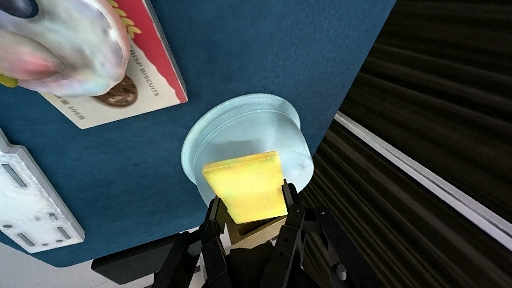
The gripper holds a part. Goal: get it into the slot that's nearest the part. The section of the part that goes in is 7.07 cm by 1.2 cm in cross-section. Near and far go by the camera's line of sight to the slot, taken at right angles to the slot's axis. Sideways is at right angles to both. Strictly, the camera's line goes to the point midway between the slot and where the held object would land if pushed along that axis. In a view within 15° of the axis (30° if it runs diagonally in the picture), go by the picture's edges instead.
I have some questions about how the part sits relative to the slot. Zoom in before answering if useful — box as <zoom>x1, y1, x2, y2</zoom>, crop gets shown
<zoom>210, 140, 330, 260</zoom>
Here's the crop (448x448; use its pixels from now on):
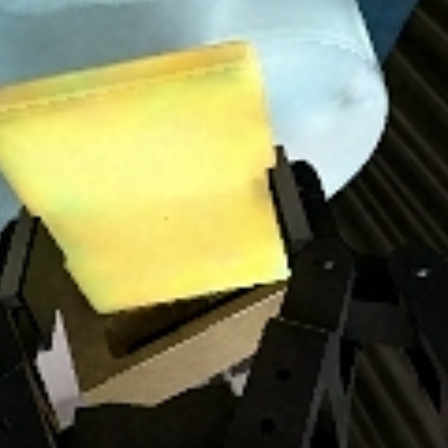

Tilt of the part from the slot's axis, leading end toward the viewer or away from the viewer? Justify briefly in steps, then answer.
If it were straight, the part would be seen about 20° from end-on
It's seen about 28° from end-on
Its rear end leans 28 - 20 = 8° away from the viewer, so its leading end points toward the viewer
So: toward

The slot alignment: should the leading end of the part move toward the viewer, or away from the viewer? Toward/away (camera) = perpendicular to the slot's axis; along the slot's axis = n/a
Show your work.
Leading end at [193, 282], slot at [201, 294]
Gap along the axis ≈ 3.0 mm
Pushed straight in, it lands at [194, 285]
Its miss has a component of 11.3 px away from the viewer
Scale that way ≈ 2.91 px/mm
Offset = 11.3 / 2.91 = 3.9 mm
So: toward

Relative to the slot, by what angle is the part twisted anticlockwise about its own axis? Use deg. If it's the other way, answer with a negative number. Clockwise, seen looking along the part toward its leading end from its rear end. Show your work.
Across its leading end, its midline runs from [99, 300] to [289, 264]
Matched to the slot, that would run from [102, 326] to [279, 240]
So it's rolled about 16° clockwise
So: -16

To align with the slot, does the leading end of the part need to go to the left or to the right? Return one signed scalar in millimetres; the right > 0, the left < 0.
0.9

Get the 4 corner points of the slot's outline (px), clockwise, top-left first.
[100, 323], [283, 231], [302, 265], [112, 363]

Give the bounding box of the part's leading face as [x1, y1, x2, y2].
[98, 249, 293, 316]

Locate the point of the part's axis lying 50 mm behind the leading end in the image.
[161, 202]

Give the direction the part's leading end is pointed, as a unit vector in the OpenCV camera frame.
[0.21, 0.75, 0.62]

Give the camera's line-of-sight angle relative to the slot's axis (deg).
19°
